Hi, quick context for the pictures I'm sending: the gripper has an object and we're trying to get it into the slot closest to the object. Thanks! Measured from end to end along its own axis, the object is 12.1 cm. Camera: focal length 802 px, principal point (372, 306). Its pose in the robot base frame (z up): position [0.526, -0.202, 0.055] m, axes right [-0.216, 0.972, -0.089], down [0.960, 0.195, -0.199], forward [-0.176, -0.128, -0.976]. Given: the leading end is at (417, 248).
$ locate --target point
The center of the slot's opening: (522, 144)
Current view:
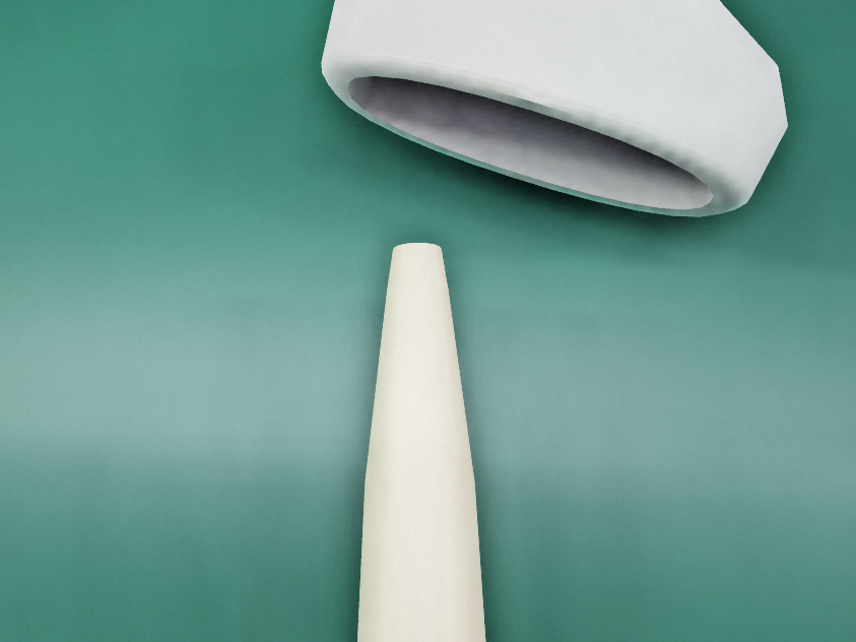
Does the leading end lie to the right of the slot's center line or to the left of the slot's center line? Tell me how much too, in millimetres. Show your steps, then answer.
Leading end at (417, 248), slot at (522, 144)
Gap along the axis ≈ 8.2 mm
Pushed straight in, it lands at (464, 121)
Its miss has a component of 62.0 px left
Scale that way ≈ 17.08 px/mm
Offset = 62.0 / 17.08 = 3.6 mm
=> Left, 3.6 mm
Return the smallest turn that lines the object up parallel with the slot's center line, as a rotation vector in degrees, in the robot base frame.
[0, 0, -20]
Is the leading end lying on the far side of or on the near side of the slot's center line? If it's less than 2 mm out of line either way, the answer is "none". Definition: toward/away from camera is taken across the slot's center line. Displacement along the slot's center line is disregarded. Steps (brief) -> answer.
Leading end at (417, 248), slot at (522, 144)
Gap along the axis ≈ 8.2 mm
Pushed straight in, it lands at (464, 121)
Its miss has a component of 2.6 px to the near side
Scale that way ≈ 6.93 px/mm
Offset = 2.6 / 6.93 = 0.4 mm
=> none
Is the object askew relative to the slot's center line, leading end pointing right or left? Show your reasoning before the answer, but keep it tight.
Leading end at (417, 248)
20 mm back along its center line: (421, 619)
If it were straight, that would be at (288, 592)
The difference has a component of 133.2 px right
At about 19.07 px/mm, that's 133.2 / 19.07 = 7.0 mm
Its rear end leans asin(7.0 / 20) = 20° that way, so its leading end points left
=> Left
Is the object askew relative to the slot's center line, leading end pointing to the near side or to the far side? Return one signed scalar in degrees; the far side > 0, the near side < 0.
+1
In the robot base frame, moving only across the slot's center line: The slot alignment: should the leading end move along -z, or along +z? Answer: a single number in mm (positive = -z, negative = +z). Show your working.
Move right ≈ 3.6 mm, along [0.14, 0.99, -0.09]
Move to the far side ≈ 0.4 mm, along [-0.01, -0.08, -1.00]
z: 3.6 × -0.09 + 0.4 × -1.0 = -0.7 mm
=> +0.7
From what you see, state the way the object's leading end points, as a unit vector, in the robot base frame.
[-0.98, -0.22, 0.01]
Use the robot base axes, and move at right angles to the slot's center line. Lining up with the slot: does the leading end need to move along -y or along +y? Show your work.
Move right ≈ 3.6 mm, along [0.14, 0.99, -0.09]
Move to the far side ≈ 0.4 mm, along [-0.01, -0.08, -1.00]
y: 3.6 × 0.99 + 0.4 × -0.08 = 3.5 mm
=> +y
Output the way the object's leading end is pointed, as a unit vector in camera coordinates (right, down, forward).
[0.00, -0.98, 0.19]
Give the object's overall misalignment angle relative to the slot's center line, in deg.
20°
